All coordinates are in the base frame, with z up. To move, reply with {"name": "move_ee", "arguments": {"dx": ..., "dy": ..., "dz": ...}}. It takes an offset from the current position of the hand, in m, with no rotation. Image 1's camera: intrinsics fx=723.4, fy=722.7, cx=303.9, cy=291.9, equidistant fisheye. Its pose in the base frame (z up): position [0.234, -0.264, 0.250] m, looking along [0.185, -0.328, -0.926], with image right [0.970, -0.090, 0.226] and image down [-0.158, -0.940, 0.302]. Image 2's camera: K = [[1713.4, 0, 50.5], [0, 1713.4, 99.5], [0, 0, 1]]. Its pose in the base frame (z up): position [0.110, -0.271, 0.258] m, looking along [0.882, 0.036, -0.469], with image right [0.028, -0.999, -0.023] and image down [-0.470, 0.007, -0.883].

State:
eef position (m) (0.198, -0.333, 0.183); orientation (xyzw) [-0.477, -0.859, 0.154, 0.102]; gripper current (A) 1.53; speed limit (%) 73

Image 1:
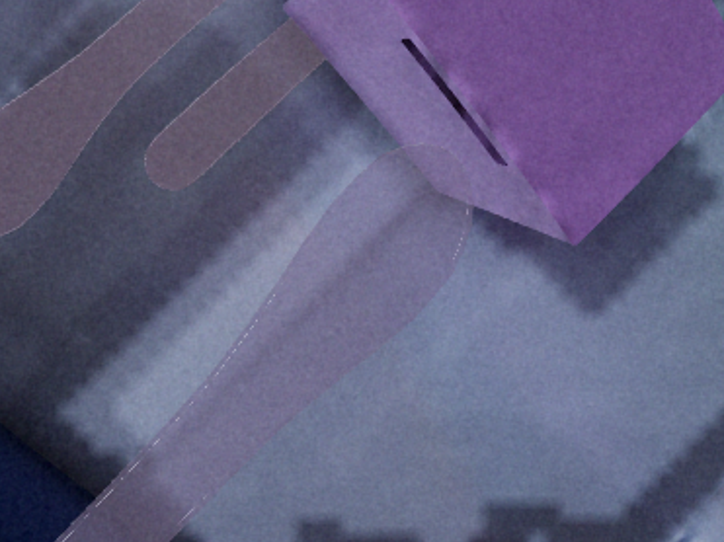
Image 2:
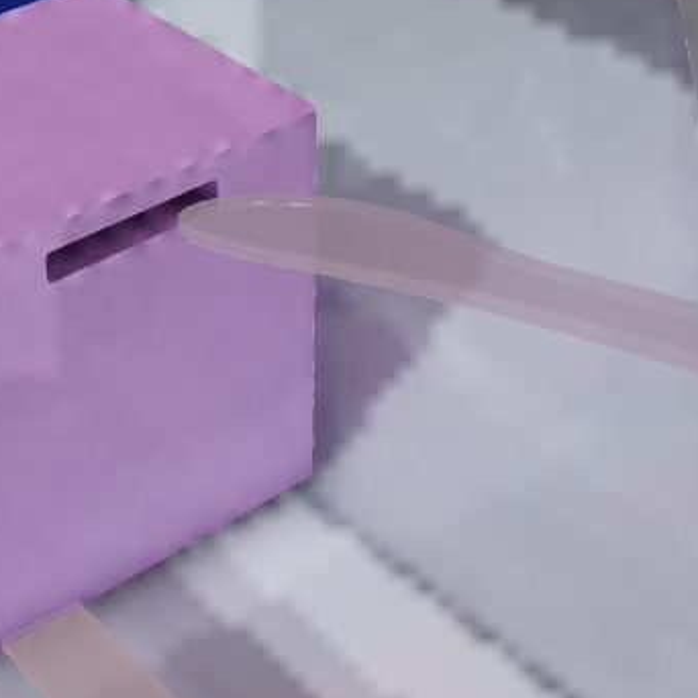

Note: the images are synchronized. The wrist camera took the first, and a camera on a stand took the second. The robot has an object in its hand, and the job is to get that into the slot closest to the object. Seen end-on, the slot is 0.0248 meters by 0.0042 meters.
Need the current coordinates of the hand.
(0.198, -0.333, 0.183)
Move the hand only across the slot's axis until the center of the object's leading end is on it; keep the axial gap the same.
{"name": "move_ee", "arguments": {"dx": -0.004, "dy": 0.005, "dz": -0.004}}
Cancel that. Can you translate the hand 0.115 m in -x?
{"name": "move_ee", "arguments": {"dx": -0.115, "dy": 0.000, "dz": 0.000}}
